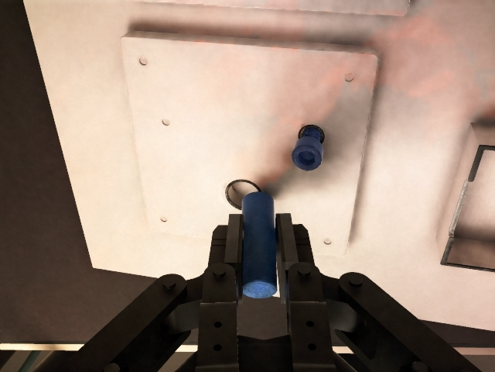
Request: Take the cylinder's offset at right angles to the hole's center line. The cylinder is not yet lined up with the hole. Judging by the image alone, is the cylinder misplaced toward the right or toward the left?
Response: Toward the right

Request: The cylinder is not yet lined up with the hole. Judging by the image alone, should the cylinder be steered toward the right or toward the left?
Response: Toward the left

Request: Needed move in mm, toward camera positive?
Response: -4 mm

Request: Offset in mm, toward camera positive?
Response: 4 mm

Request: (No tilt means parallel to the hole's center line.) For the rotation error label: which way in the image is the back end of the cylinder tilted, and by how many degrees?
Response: Right, 14°

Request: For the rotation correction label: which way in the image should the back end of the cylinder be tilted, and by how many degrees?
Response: Left, 14°

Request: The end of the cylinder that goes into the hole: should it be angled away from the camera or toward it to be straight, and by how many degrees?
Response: Away from the camera, 10°
